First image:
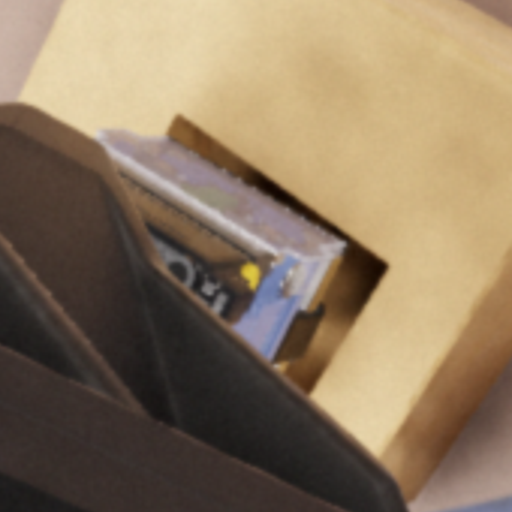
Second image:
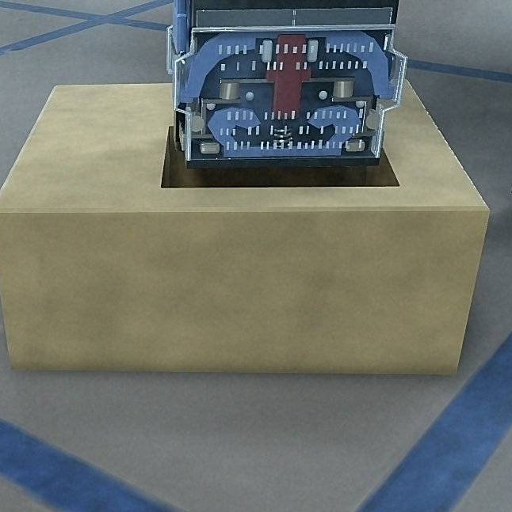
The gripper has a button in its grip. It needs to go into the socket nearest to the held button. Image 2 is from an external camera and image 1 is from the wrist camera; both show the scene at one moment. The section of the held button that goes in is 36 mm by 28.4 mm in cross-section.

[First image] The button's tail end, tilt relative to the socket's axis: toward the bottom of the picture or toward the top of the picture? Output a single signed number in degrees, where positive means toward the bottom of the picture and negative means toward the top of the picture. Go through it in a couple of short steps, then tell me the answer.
Leading end at [216, 271]
10 mm back along its center line: [181, 276]
If it were straight, that would be at [178, 278]
The difference has a component of 1.5 px toward the top of the picture
At about 7.22 px/mm, that's 1.5 / 7.22 = 0.2 mm
Its tail end leans asin(0.2 / 10) = 1° that way, so its leading end points toward the bottom of the picture
Answer: -1
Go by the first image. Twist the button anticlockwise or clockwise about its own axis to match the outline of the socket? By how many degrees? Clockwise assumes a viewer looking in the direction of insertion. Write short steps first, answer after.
Across its leading end, its midline runs from [176, 353] to [257, 187]
Matched to the socket, that would run from [170, 348] to [264, 191]
So it's rolled about 5° anticlockwise
Answer: Clockwise, 5°
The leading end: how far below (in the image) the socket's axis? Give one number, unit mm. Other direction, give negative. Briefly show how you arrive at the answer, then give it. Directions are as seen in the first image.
Leading end at [216, 271], socket at [227, 273]
Gap along the axis ≈ 2.0 mm
Pushed straight in, it lands at [223, 270]
Its miss has a component of 3.2 px toward the top of the picture
Scale that way ≈ 6.93 px/mm
Offset = 3.2 / 6.93 = 0.5 mm
Answer: -0.5
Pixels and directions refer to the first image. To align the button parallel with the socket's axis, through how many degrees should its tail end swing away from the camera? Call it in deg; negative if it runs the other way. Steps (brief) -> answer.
Leading end at [216, 271]
10 mm back along its center line: [181, 276]
If it were straight, that would be at [178, 278]
The difference has a component of 3.1 px nearer to the camera
At about 6.05 px/mm, that's 3.1 / 6.05 = 0.5 mm
Its tail end leans asin(0.5 / 10) = 3° that way, so its leading end points further from the camera
Answer: +3
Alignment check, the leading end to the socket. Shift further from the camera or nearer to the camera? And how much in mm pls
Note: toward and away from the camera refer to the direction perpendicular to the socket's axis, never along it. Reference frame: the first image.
Nearer, 0.6 mm
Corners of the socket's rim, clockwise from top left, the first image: [177, 111], [390, 265], [280, 443], [88, 279]
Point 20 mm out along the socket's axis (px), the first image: [150, 287]
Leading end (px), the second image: [270, 142]
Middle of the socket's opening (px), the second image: [273, 153]
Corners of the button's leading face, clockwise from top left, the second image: [171, 122], [349, 119], [386, 166], [178, 169]
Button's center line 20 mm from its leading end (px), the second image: [278, 22]
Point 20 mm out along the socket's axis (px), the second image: [280, 36]
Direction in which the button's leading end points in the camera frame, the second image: [0.01, 0.85, 0.53]
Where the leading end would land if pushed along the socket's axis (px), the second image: [269, 153]
